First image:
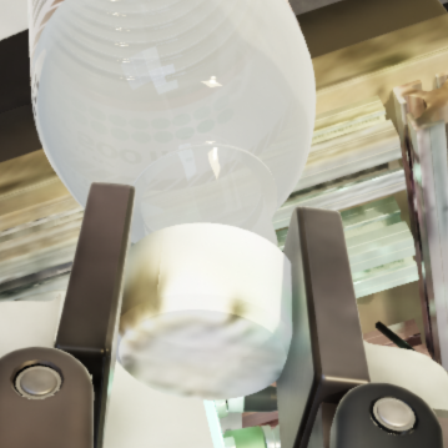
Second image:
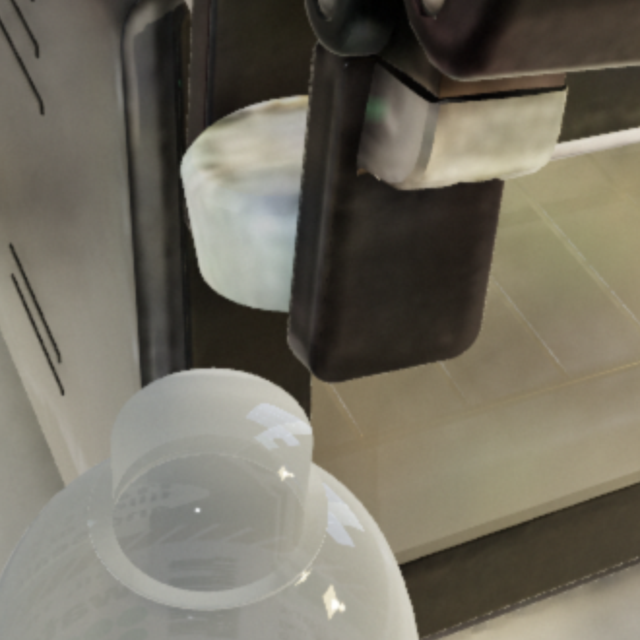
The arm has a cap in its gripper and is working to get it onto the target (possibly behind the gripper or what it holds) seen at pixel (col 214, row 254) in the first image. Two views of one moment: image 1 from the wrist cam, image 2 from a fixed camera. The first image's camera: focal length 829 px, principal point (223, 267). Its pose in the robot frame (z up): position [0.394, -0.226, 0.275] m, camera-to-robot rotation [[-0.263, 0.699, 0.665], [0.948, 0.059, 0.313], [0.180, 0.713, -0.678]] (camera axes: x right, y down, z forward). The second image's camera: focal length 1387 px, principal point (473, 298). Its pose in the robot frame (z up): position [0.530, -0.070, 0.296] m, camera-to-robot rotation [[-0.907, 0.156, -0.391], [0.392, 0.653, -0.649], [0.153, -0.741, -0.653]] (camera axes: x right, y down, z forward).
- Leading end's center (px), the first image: (207, 281)
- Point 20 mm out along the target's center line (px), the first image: (234, 337)
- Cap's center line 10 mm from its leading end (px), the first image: (203, 335)
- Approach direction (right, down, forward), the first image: [-0.18, -0.71, 0.68]
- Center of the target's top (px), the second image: (213, 438)
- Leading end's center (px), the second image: (313, 246)
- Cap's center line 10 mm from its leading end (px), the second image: (303, 173)
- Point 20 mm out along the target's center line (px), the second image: (219, 316)
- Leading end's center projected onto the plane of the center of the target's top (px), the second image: (300, 368)
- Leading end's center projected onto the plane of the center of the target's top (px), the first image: (187, 194)
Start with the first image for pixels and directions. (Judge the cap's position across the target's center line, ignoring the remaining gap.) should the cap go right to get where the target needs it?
yes
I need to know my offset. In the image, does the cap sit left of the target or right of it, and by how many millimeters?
Left of it, 2.2 mm
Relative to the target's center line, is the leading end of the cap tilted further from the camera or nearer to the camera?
Nearer
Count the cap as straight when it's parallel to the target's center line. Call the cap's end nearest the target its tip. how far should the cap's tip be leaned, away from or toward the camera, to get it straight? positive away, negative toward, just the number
+3°
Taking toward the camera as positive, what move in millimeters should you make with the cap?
-16.2 mm
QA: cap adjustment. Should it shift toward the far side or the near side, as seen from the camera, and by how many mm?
Far side, 16.2 mm
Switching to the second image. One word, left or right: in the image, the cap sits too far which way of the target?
right
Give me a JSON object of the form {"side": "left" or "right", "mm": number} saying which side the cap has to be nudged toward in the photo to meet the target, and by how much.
{"side": "left", "mm": 10.1}
